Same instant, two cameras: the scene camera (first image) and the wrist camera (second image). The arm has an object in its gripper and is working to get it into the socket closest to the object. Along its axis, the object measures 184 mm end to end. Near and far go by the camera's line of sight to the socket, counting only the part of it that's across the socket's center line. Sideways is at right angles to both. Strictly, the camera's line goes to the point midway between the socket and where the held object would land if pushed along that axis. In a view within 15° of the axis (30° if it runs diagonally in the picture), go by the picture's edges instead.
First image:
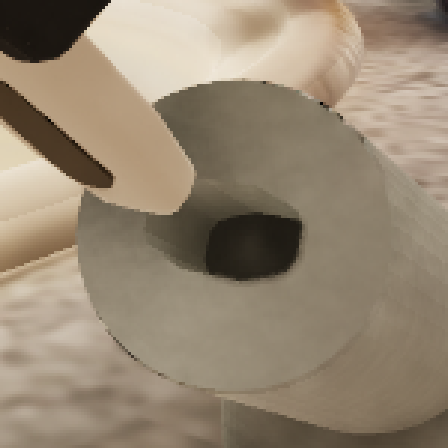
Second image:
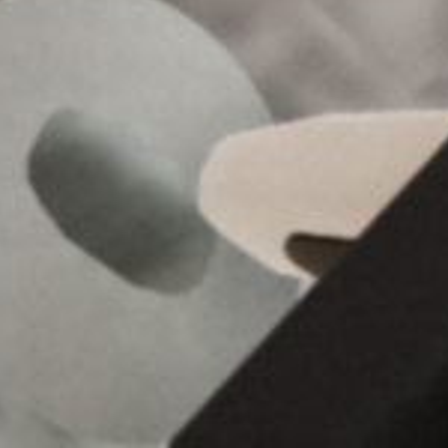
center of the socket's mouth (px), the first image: [219, 228]
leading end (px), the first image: [161, 197]
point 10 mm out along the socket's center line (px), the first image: [172, 202]
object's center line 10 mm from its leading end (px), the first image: [100, 140]
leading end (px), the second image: [226, 204]
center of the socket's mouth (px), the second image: [125, 201]
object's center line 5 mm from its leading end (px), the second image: [284, 206]
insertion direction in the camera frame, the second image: [-0.67, 0.37, 0.64]
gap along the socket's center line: 7.1 mm
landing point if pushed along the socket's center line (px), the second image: [151, 233]
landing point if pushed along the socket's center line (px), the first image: [194, 216]
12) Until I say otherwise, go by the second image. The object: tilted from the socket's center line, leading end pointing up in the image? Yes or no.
yes
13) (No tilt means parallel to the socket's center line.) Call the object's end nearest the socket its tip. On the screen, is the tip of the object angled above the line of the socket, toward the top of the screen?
Yes
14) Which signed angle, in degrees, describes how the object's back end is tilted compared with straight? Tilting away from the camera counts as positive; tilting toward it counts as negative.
-5.0°
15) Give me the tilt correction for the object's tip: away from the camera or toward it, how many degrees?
Toward the camera, 5.0°
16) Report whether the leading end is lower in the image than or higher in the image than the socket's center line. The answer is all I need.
lower
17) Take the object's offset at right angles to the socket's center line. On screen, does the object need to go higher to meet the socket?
Yes
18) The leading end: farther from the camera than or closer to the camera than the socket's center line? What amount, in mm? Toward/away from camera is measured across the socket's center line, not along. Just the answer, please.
1.0 mm farther
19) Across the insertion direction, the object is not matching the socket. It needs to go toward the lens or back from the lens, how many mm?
Toward the lens, 1.0 mm.
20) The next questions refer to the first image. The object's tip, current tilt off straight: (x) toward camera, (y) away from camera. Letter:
x
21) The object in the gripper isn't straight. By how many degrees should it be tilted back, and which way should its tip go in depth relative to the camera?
12.3°, tip away from the camera
